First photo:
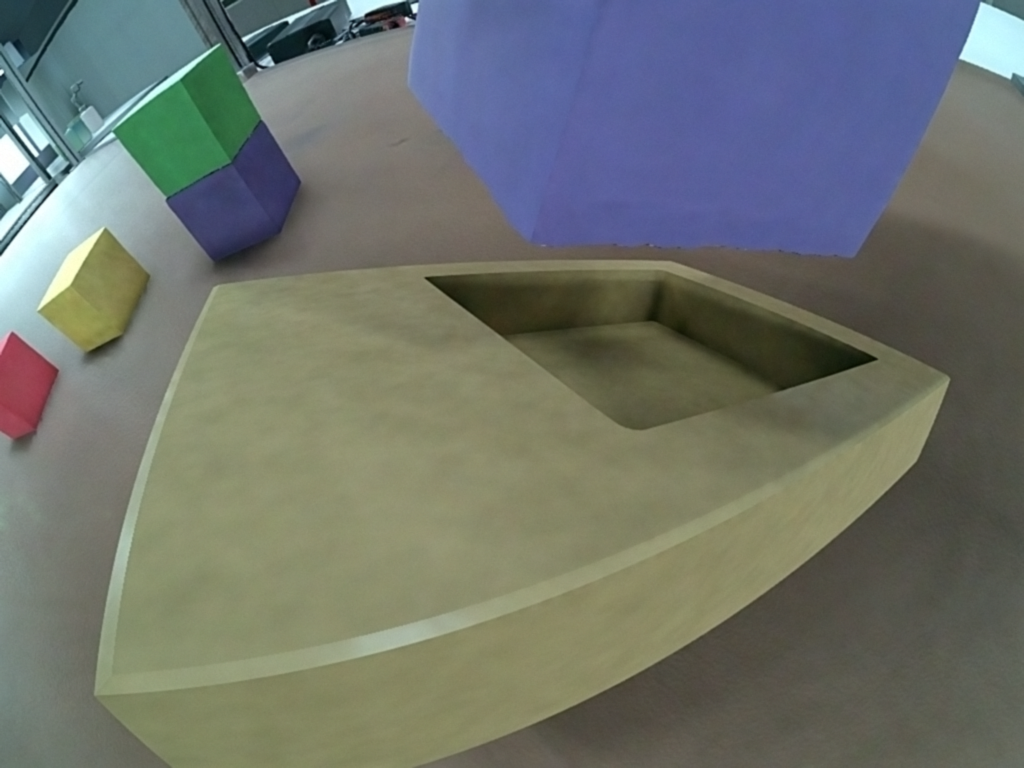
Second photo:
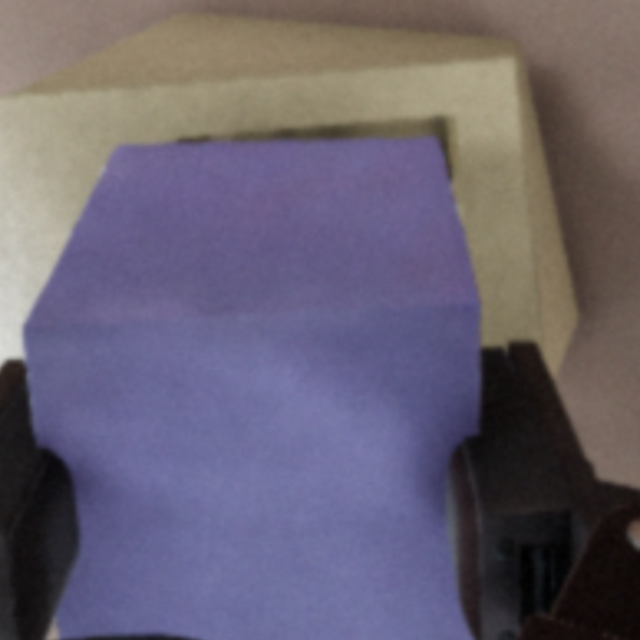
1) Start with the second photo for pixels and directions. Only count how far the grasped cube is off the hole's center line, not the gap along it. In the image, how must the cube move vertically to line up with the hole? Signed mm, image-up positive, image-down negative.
-2.1 mm
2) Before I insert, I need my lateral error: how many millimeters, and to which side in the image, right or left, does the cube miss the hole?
8.3 mm, left
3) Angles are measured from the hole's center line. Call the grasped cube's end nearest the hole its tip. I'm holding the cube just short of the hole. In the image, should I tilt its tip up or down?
Down
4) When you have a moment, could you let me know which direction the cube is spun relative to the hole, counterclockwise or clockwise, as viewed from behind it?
Clockwise
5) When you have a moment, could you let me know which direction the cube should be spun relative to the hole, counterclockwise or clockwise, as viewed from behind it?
Counterclockwise
